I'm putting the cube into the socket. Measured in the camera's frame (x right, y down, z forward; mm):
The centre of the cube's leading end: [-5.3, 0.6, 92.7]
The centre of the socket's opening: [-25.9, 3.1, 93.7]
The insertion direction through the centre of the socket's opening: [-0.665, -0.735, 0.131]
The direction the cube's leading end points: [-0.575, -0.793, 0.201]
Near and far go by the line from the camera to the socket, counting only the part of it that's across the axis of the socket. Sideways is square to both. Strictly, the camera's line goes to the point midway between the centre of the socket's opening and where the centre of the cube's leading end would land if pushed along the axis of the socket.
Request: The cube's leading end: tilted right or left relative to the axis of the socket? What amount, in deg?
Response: Right, 7°
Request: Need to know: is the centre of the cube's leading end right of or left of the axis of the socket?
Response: Right
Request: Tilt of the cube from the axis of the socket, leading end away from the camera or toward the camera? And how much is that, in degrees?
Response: Away, 3°
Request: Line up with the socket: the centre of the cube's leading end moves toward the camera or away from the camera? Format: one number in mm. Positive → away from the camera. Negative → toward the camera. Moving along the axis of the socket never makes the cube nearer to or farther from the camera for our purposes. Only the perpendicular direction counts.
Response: +2
